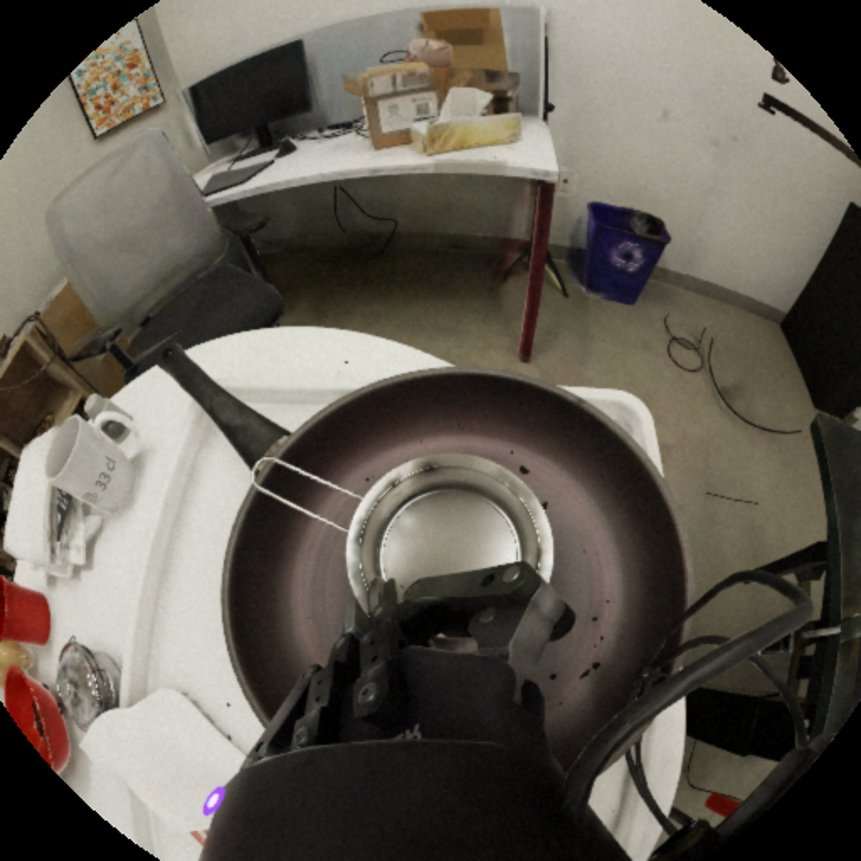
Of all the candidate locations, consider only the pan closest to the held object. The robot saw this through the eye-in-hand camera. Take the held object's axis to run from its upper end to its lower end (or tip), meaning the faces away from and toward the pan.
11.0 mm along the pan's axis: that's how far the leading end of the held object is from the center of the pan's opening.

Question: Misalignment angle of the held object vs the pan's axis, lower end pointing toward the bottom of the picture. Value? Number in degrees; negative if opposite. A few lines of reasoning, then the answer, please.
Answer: Lower end at (450, 556)
20 mm back along its center line: (449, 551)
If it were straight, that would be at (448, 549)
The difference has a component of 1.7 px toward the bottom of the picture
At about 1.98 px/mm, that's 1.7 / 1.98 = 0.9 mm
Its upper end leans asin(0.9 / 20) = 3° that way, so its lower end points toward the top of the picture
Final answer: -3
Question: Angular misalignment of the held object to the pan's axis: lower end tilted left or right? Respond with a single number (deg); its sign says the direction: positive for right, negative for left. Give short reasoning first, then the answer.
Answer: Lower end at (450, 556)
20 mm back along its center line: (449, 551)
If it were straight, that would be at (448, 549)
The difference has a component of 1.3 px right
At about 2.05 px/mm, that's 1.3 / 2.05 = 0.6 mm
Its upper end leans asin(0.6 / 20) = 2° that way, so its lower end points left
Final answer: -2
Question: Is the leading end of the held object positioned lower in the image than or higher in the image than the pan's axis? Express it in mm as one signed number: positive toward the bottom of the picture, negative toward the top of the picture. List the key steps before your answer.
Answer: Lower end at (450, 556), pan at (454, 583)
Gap along the axis ≈ 11.0 mm
Pushed straight in, it lands at (450, 559)
Its miss has a component of 24.8 px toward the top of the picture
Scale that way ≈ 1.71 px/mm
Offset = 24.8 / 1.71 = 14.5 mm
Final answer: -14.5
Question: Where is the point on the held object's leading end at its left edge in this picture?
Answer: (375, 556)
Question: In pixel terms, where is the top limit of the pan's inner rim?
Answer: (448, 372)
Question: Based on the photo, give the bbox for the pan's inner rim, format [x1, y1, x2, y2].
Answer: [228, 372, 687, 816]
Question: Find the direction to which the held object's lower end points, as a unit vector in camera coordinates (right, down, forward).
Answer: [0.06, 0.46, 0.89]
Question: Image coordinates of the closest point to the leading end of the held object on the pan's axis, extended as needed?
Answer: (453, 582)
